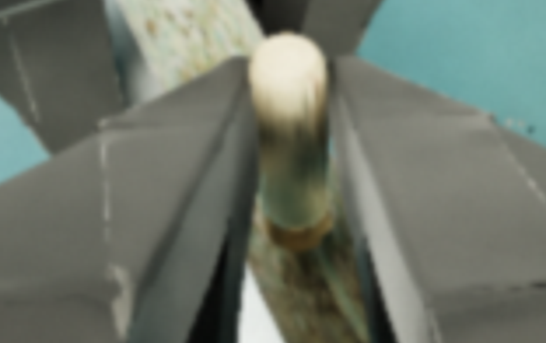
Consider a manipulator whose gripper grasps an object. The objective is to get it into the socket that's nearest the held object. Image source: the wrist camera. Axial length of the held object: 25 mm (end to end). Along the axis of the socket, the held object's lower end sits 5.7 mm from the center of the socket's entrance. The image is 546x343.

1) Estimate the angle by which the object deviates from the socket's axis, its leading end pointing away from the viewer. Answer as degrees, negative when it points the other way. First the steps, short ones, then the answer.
If it were straight, the object would be seen about 35° from end-on
It's seen about 39° from end-on
Its back end leans 39 - 35 = 4° away from the viewer, so its leading end points toward the viewer
So: -4

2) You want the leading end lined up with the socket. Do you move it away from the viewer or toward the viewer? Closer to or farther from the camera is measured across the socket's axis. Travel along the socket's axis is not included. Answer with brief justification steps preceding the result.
Leading end at [296, 209], socket at [297, 220]
Gap along the axis ≈ 5.7 mm
Pushed straight in, it lands at [294, 238]
Its miss has a component of 18.1 px toward the viewer
Scale that way ≈ 7.38 px/mm
Offset = 18.1 / 7.38 = 2.5 mm
So: Away

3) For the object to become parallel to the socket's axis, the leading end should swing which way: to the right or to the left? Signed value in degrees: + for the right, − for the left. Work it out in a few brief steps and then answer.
Leading end at [296, 209]
20 mm back along its center line: [288, 84]
If it were straight, that would be at [301, 95]
The difference has a component of 13.3 px to the left
At about 9.58 px/mm, that's 13.3 / 9.58 = 1.4 mm
Its back end leans asin(1.4 / 20) = 4° that way, so its leading end points to the right
So: -4
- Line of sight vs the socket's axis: 34 degrees
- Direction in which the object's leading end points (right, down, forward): [0.05, 0.80, 0.60]
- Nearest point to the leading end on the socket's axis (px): [299, 190]
